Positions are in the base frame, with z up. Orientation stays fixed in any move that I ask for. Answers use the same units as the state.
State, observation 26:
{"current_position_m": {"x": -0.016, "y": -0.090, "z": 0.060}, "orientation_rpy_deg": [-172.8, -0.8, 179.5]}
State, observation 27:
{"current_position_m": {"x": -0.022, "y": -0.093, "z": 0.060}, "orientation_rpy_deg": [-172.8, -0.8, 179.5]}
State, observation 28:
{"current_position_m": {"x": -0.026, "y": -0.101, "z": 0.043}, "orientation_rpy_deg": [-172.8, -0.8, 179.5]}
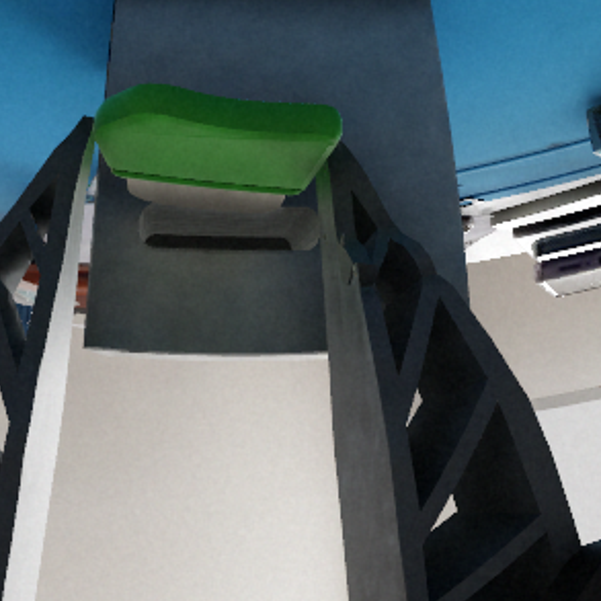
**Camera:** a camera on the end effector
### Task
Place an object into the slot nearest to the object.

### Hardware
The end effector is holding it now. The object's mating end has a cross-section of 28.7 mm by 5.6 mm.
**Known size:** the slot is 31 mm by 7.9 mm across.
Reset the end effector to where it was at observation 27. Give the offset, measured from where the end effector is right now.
{"x": 0.004, "y": 0.008, "z": 0.017}

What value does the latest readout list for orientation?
[-172.8, -0.8, 179.5]
